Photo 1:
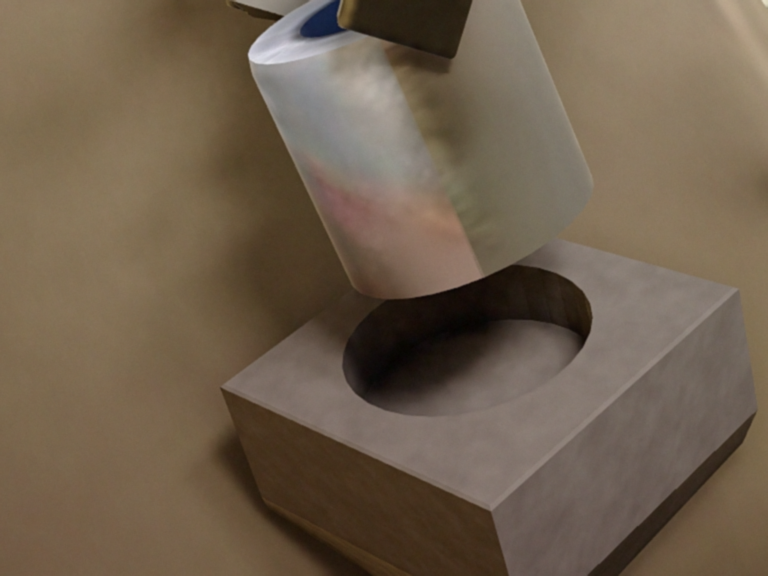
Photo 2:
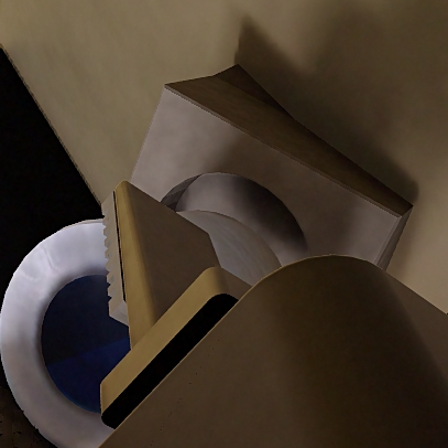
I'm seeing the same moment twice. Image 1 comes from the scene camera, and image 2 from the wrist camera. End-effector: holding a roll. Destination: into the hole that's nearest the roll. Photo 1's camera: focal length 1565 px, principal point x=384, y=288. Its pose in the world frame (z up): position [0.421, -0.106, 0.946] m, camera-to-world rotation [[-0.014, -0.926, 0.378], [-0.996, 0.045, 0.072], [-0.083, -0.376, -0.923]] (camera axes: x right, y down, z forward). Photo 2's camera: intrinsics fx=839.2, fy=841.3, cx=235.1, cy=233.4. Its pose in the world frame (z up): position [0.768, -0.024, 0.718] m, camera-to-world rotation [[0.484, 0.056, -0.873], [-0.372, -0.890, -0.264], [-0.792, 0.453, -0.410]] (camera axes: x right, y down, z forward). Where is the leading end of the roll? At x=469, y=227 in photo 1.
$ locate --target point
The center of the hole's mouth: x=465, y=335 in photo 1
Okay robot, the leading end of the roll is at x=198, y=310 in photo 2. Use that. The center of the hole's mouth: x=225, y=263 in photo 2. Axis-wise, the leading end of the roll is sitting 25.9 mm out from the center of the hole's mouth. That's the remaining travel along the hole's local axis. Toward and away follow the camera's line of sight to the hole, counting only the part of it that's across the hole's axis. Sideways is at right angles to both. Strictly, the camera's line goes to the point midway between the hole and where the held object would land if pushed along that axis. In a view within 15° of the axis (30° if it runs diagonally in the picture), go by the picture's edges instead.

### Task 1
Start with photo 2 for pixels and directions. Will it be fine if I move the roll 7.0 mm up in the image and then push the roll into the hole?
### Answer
No. Tilt the roll's tail end 7 degrees down in the image and 9 degrees away from the camera, pivoting on its leading end. Then make that move, and push it straight in.
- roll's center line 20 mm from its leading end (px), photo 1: x=433, y=145
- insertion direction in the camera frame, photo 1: [0.25, 0.82, 0.51]
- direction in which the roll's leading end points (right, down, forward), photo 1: [0.40, 0.84, 0.38]
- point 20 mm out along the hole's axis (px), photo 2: x=194, y=283
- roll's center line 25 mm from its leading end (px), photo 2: x=158, y=324
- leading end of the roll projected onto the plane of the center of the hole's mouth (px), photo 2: x=237, y=283
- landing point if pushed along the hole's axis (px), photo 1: x=494, y=325
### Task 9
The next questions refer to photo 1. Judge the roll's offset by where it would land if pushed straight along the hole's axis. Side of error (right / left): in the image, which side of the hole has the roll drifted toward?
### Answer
Right
